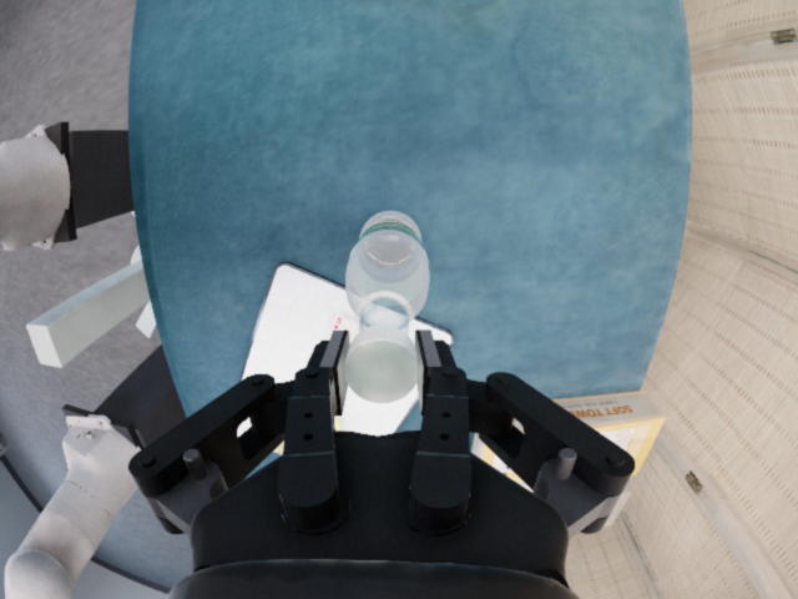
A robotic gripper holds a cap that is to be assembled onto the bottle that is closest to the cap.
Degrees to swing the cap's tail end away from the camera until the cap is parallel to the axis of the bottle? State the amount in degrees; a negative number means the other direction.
3.3
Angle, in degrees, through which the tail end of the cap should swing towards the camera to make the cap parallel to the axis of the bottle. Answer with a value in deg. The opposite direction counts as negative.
-3.3
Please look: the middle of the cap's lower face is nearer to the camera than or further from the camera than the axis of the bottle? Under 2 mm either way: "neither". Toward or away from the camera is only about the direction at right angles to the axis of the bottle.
Further
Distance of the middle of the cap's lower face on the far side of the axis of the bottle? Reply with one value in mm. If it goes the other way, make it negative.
3.7
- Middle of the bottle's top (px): (383, 333)
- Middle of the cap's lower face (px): (382, 355)
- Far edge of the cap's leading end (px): (380, 383)
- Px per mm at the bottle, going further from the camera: 1.8
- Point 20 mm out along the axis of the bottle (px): (382, 355)
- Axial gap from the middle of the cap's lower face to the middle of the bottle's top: 13.9 mm
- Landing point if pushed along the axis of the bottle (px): (383, 340)
